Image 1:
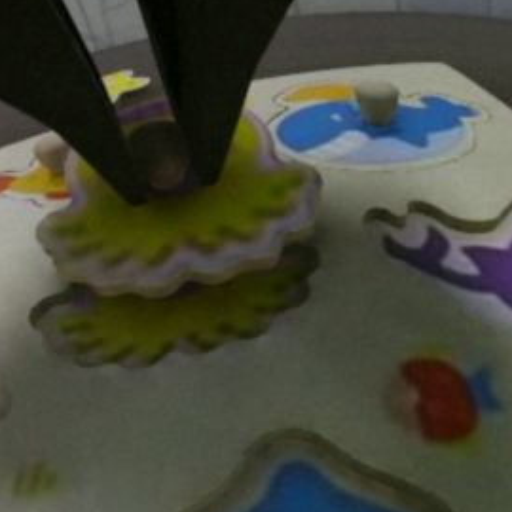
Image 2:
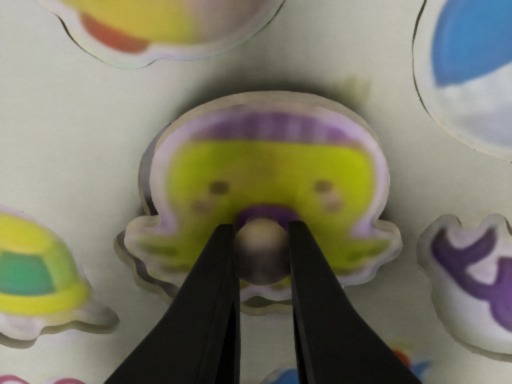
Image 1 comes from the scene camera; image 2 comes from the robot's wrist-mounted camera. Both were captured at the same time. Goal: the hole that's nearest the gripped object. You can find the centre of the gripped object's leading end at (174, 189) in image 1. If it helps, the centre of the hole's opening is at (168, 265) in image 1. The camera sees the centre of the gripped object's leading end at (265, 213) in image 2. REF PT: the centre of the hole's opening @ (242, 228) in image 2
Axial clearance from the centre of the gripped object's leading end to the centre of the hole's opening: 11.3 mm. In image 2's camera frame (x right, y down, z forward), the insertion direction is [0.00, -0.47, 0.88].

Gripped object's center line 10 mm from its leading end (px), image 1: (164, 154)
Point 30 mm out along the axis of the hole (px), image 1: (127, 136)
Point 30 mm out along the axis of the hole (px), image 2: (238, 311)
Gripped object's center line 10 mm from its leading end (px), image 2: (266, 249)
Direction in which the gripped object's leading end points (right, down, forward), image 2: [-0.01, -0.68, 0.73]
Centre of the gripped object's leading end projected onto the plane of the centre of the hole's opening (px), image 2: (265, 188)
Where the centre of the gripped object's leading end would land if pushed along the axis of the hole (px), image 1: (185, 231)
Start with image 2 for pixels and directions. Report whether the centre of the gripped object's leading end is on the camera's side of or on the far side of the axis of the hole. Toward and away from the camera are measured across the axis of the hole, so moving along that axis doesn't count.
Camera's side
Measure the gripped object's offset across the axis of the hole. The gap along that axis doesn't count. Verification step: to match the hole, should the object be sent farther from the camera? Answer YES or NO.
YES
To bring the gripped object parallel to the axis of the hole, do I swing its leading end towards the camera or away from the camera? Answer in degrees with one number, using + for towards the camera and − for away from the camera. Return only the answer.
-15
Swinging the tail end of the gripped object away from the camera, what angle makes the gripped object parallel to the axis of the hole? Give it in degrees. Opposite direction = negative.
-15
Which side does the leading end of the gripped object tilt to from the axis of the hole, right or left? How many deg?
1° left
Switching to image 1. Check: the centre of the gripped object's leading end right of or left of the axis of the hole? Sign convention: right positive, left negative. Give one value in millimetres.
+5.6
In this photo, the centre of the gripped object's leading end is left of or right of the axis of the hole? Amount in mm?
5.6 mm right
